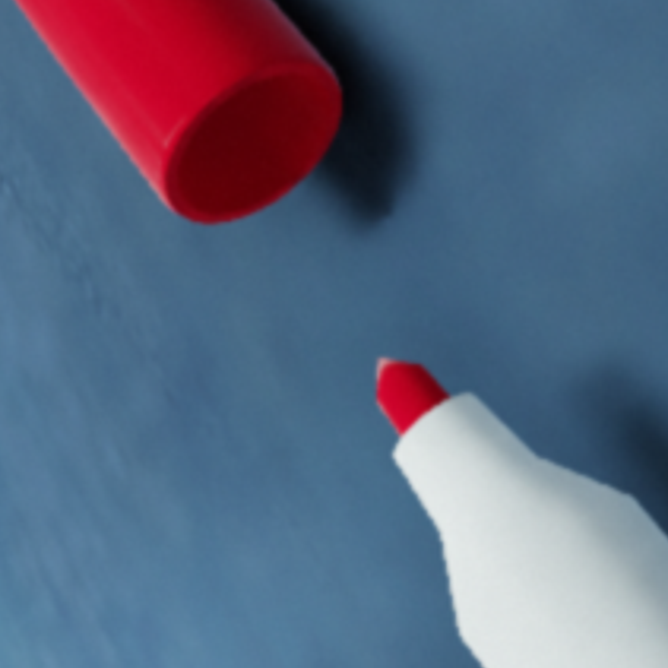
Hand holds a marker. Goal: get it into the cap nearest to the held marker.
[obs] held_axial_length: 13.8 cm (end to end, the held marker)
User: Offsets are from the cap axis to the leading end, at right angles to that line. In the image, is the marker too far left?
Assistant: Yes
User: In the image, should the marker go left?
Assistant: No
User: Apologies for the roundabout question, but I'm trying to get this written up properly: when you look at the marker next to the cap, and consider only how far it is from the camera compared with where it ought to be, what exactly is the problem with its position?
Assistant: It's too close to the camera
